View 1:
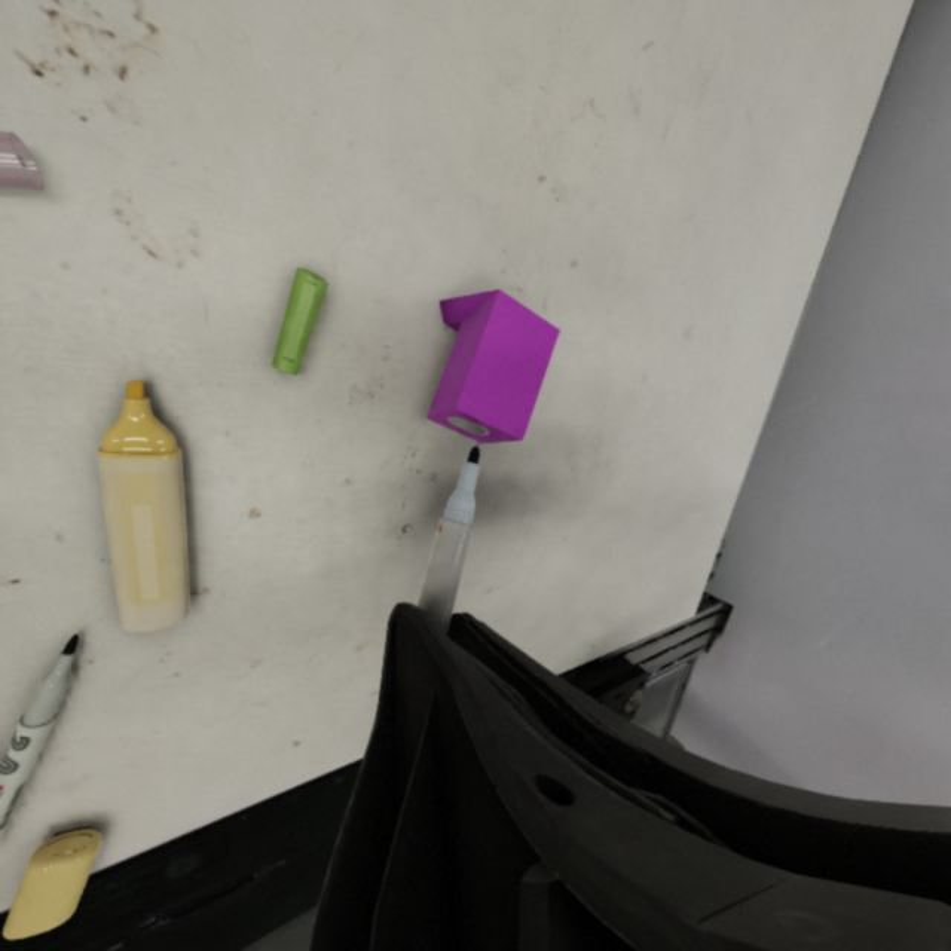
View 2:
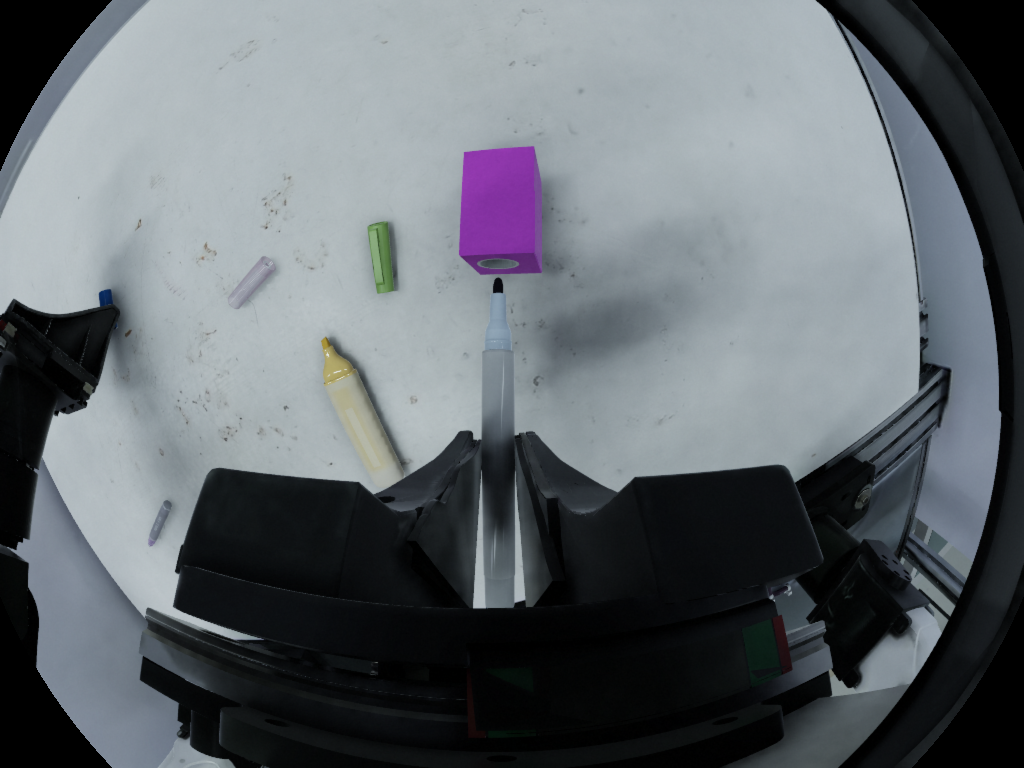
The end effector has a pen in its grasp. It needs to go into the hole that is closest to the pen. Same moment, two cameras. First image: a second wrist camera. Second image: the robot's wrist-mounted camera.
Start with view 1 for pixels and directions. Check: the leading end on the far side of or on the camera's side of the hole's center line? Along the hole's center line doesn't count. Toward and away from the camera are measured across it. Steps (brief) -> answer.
View 1: leading end at (476, 446), hole at (468, 426)
View 2: leading end at (498, 277), hole at (498, 264)
Let g be the gap along the axis, d the offset away from view 1's camera, and s the offset to the right in view 1
s ≈ 6.0 mm
In view 1 it looks 6.4 mm out along the axis: 0.97 g + 0.23 d = 6.4
In view 2 it looks 0.1 mm across the axis (right is positive): 0.55 d + 0.84 s = 0.1
Solving: g = 8.7 mm, d = -9.0 mm
Answer: camera's side
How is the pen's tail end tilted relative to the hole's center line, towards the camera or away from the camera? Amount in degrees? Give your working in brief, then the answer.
If it were straight, the pen would be seen about 80° from end-on
It's seen about 73° from end-on
Its tail end leans 80 - 73 = 7° towards the camera, so its leading end points away from the camera
Answer: 7 degrees towards
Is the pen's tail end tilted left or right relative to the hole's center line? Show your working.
Leading end at (476, 446)
50 mm back along its center line: (444, 572)
If it were straight, that would be at (433, 567)
The difference has a component of 10.8 px right
At about 2.66 px/mm, that's 10.8 / 2.66 = 4.1 mm
Its tail end leans asin(4.1 / 50) = 5° that way, so its leading end points left
Answer: right
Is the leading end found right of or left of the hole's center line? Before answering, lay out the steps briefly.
Leading end at (476, 446), hole at (468, 426)
Gap along the axis ≈ 8.6 mm
Pushed straight in, it lands at (483, 426)
Its miss has a component of 14.5 px right
Scale that way ≈ 2.43 px/mm
Offset = 14.5 / 2.43 = 6.0 mm
Answer: right
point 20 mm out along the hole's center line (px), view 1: (452, 470)
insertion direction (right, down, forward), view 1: [0.33, -0.94, 0.11]
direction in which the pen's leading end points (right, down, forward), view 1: [0.24, -0.95, 0.21]
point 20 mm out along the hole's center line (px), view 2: (497, 308)
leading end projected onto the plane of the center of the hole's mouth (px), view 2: (498, 257)
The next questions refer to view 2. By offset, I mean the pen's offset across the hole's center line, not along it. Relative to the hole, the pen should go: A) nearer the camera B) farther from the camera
B
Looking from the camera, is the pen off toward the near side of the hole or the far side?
Near side
